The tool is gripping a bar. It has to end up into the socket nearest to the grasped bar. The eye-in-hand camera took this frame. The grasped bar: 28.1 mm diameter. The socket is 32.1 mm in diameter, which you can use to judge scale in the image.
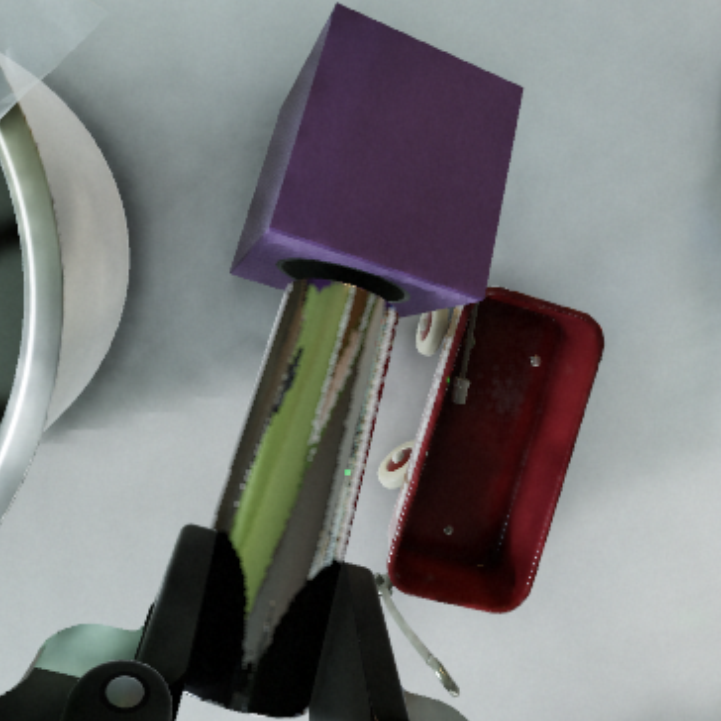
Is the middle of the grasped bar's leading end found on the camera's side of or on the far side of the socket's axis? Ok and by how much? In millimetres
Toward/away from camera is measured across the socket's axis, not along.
Unclear from this view: somewhere between 8.0 mm to the camera's side and 2.0 mm to the far side. I'd look again from closer, or from another side.
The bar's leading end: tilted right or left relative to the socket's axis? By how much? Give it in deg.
right, 1°
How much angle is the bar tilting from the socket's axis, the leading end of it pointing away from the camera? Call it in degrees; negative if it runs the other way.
+10
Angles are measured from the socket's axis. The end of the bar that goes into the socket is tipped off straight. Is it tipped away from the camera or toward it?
away
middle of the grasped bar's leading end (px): (342, 304)
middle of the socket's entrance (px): (342, 282)
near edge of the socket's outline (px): (346, 267)
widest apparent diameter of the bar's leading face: 117 px
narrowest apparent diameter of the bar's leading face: 41 px
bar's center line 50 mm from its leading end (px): (281, 527)
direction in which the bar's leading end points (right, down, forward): [0.24, -0.87, 0.43]
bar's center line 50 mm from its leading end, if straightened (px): (286, 524)
